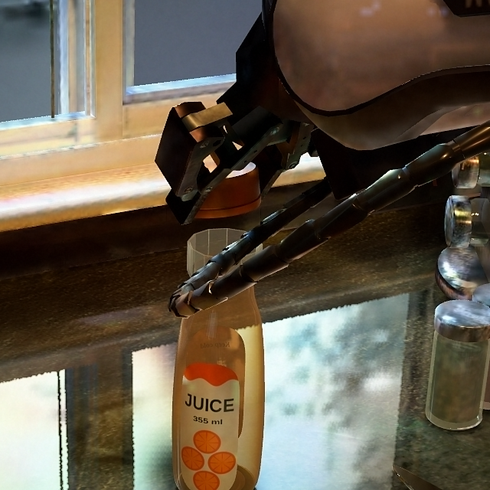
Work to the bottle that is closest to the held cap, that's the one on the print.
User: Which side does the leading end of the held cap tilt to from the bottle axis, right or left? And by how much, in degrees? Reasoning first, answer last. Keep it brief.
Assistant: Leading end at x=218, y=206
10 mm back along its center line: x=217, y=191
If it were straight, that would be at x=219, y=191
The difference has a component of 1.7 px left
At about 1.61 px/mm, that's 1.7 / 1.61 = 1.1 mm
Its top leans asin(1.1 / 10) = 6° that way, so its leading end points right
Answer: Right, 6°

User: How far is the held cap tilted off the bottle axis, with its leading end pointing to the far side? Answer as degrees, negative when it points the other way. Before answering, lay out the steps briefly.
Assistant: Leading end at x=218, y=206
10 mm back along its center line: x=217, y=191
If it were straight, that would be at x=219, y=191
The difference has a component of 0.8 px to the far side
At about 0.6 px/mm, that's 0.8 / 0.6 = 1.3 mm
Its top leans asin(1.3 / 10) = 7° that way, so its leading end points to the near side
Answer: -7

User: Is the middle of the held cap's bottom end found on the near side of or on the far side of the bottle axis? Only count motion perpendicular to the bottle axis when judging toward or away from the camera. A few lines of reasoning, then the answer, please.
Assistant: Leading end at x=218, y=206, bottle at x=225, y=243
Gap along the axis ≈ 27.9 mm
Pushed straight on, it lands at x=217, y=247
Its miss has a component of 4.5 px to the near side
Scale that way ≈ 0.65 px/mm
Offset = 4.5 / 0.65 = 6.9 mm
Answer: Near side
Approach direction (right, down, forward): [-0.04, 0.91, 0.41]
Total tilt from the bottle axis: 10°
